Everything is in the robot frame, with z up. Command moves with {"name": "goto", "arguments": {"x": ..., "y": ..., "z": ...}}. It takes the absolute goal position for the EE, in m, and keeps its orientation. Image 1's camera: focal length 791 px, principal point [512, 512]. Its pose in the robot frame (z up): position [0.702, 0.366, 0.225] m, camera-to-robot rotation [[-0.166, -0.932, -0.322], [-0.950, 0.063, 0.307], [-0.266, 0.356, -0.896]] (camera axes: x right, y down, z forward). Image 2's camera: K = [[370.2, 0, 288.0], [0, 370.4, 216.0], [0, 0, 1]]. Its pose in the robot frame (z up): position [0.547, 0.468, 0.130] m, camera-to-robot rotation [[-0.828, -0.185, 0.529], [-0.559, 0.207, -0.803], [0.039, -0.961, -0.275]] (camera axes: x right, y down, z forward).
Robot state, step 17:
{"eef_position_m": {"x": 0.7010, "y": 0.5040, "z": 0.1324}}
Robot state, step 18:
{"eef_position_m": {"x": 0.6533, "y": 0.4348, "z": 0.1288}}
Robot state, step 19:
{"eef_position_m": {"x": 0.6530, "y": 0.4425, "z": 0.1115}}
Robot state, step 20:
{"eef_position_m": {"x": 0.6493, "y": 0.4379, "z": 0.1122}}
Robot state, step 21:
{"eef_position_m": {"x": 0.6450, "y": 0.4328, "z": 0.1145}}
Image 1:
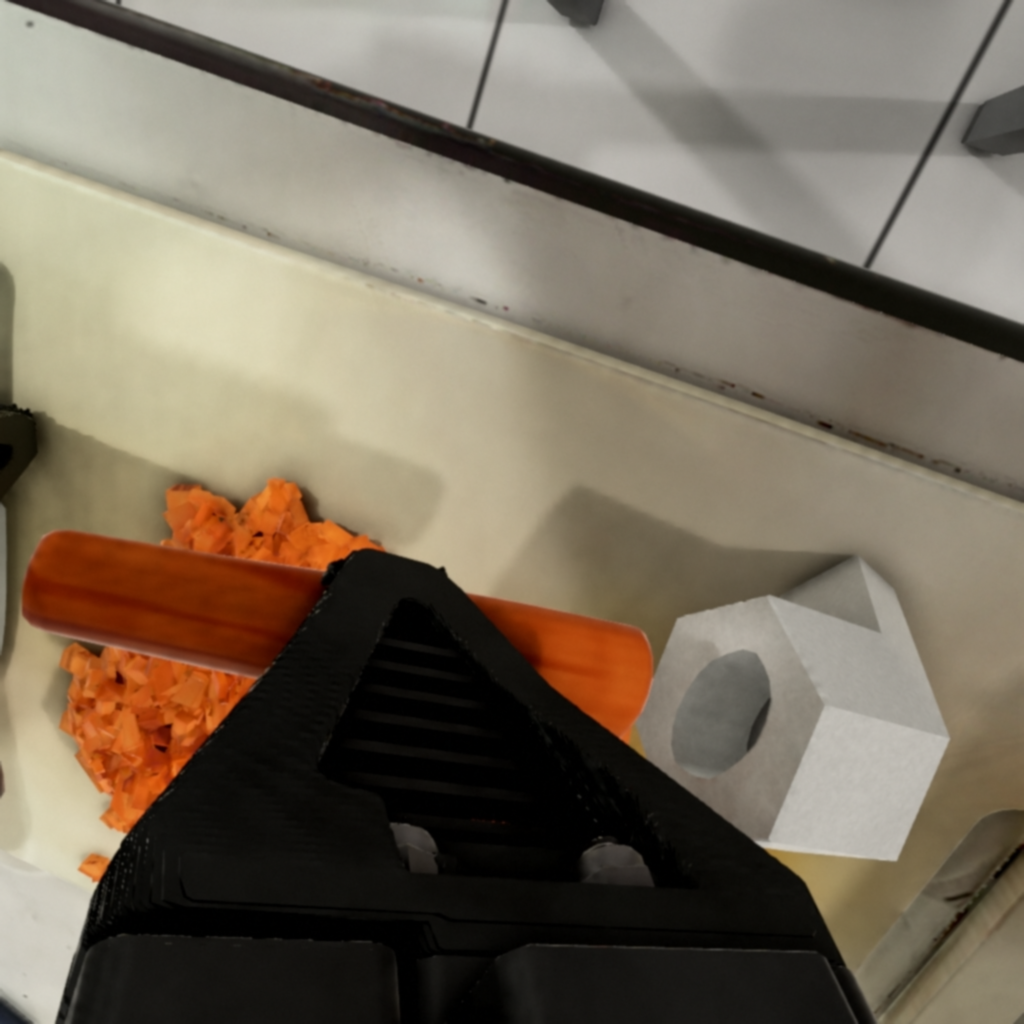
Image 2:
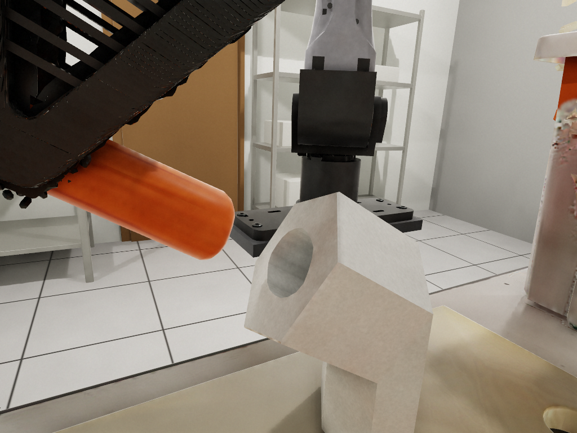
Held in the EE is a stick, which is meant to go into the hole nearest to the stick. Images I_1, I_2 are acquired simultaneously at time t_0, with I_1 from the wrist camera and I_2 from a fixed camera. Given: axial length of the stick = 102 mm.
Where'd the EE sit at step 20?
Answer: {"x": 0.6493, "y": 0.4379, "z": 0.1122}

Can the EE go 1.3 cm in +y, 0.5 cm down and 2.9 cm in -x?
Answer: {"name": "goto", "arguments": {"x": 0.6160, "y": 0.4458, "z": 0.1095}}

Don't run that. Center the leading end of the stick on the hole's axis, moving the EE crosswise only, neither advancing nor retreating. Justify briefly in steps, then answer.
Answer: Now at {"x": 0.6450, "y": 0.4328, "z": 0.1145}
Move by {"x": 0.0002, "y": -0.0005, "z": 0.0005}
x: 0.6450 + 0.0002 = 0.6452
y: 0.4328 - 0.0005 = 0.4323
z: 0.1145 + 0.0005 = 0.1150
So: {"name": "goto", "arguments": {"x": 0.6452, "y": 0.4323, "z": 0.1150}}
